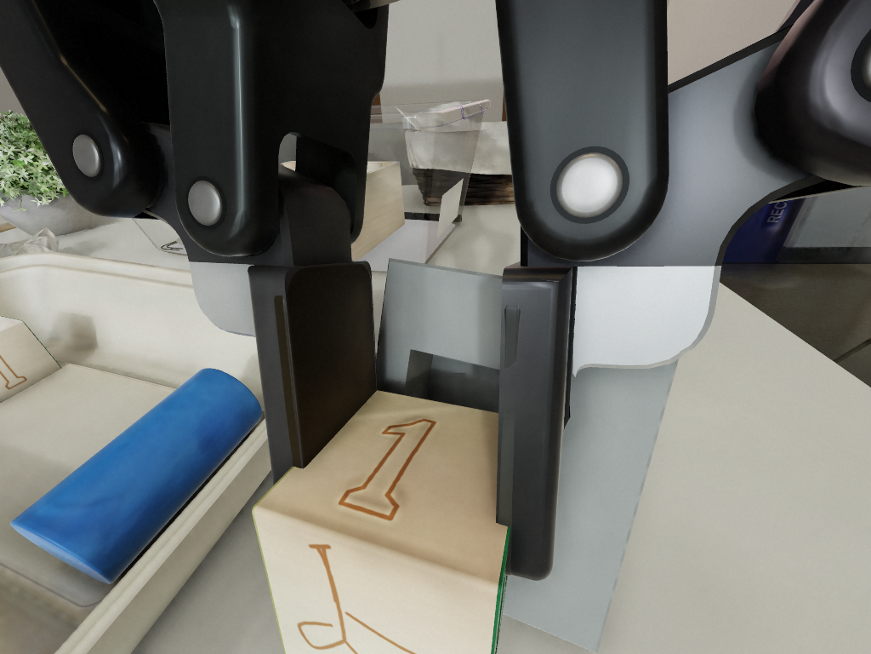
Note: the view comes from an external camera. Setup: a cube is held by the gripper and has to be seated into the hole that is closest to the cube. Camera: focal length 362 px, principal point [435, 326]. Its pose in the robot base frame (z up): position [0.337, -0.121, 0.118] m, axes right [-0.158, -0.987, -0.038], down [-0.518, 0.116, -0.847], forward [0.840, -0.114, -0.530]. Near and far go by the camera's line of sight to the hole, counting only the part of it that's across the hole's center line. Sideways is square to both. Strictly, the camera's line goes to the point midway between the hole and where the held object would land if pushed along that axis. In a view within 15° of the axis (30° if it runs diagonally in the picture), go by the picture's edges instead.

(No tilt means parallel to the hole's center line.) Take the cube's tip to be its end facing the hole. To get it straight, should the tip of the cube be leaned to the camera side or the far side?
Lean it 12° to the far side.
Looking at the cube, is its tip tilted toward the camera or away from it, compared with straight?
toward
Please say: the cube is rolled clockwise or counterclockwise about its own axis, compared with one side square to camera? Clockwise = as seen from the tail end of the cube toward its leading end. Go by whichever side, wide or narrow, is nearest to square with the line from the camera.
counterclockwise
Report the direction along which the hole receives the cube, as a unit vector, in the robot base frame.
[0.81, -0.42, -0.42]
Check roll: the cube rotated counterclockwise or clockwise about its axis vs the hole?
counterclockwise
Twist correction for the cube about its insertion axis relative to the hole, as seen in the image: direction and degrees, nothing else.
clockwise 4°
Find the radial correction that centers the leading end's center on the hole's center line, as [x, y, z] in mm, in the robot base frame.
[-0.1, -4.3, 4.2]
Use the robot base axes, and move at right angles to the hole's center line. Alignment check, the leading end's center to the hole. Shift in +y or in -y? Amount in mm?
4.3 mm -y
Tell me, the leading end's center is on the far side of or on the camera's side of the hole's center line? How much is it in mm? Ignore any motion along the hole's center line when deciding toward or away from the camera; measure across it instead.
5.7 mm to the far side
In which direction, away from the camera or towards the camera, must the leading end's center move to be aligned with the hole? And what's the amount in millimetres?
5.7 mm towards
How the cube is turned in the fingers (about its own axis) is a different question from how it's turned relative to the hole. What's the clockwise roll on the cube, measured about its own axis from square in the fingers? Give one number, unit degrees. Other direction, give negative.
+3
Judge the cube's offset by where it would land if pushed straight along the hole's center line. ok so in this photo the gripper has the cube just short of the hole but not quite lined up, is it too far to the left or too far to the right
too far to the left
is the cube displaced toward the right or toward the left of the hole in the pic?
toward the left
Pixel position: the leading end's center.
[441, 466]
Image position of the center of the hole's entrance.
[469, 438]
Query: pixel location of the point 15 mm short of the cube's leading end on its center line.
[413, 531]
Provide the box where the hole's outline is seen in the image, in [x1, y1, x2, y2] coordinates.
[390, 349, 563, 531]
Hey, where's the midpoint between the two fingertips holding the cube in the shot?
[421, 500]
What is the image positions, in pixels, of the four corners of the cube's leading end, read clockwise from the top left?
[368, 387], [527, 416], [512, 543], [376, 504]
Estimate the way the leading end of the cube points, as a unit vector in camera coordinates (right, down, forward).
[0.31, -0.34, 0.89]
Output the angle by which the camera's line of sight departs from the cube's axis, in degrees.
45
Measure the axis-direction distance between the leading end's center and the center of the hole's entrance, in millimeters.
5.3
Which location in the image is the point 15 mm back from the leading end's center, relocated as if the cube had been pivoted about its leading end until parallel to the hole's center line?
[414, 512]
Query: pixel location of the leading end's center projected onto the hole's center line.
[463, 449]
